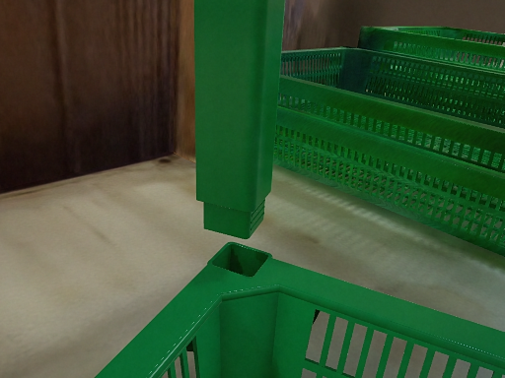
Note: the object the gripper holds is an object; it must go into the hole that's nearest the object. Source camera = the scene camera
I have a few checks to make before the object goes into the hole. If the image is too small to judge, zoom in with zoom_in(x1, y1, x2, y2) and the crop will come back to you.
zoom_in(50, 60, 320, 330)
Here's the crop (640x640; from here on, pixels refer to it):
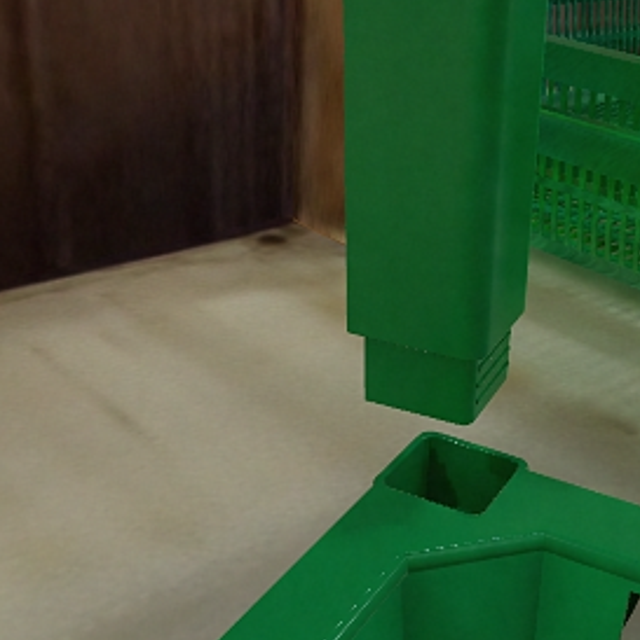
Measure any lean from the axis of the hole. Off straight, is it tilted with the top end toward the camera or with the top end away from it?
Top toward
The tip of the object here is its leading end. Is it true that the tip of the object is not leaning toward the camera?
Yes
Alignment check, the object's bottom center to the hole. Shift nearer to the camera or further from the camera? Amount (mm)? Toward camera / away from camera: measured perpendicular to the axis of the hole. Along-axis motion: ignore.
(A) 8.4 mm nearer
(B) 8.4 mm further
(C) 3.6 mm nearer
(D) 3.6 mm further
D
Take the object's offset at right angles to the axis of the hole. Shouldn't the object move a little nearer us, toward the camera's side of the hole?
No
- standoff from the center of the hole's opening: 16.4 mm
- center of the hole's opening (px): [452, 472]
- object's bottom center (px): [439, 387]
